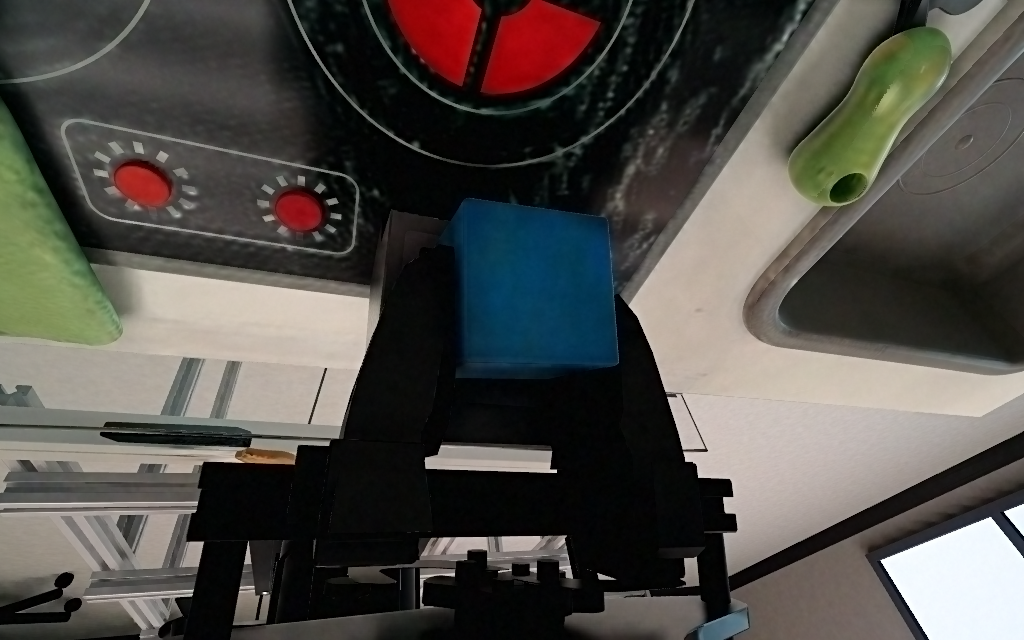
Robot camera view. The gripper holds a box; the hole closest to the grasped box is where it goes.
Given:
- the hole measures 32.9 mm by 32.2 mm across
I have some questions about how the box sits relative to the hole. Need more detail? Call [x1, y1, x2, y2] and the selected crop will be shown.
[360, 170, 610, 420]
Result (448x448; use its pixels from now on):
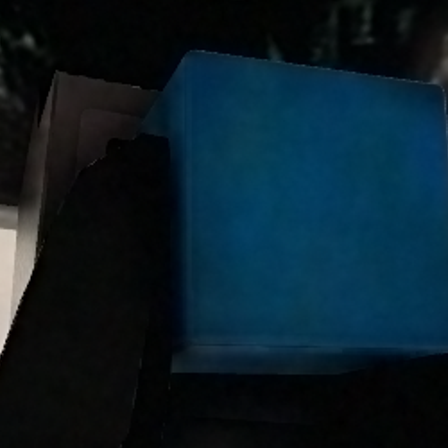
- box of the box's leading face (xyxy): [120, 147, 342, 375]
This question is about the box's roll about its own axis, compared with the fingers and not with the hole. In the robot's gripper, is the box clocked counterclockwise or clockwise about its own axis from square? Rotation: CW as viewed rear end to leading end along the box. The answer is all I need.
counterclockwise
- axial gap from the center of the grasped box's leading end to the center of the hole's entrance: 2.2 mm
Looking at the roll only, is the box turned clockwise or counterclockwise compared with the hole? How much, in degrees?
4° counterclockwise
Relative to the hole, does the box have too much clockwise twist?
No.
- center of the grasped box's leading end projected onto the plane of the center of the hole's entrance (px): (230, 267)
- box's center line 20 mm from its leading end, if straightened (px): (292, 225)
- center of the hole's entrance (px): (218, 270)
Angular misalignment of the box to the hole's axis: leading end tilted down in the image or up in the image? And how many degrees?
0°
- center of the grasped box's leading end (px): (235, 263)
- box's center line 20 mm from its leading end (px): (291, 226)
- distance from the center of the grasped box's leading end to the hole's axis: 1.7 mm
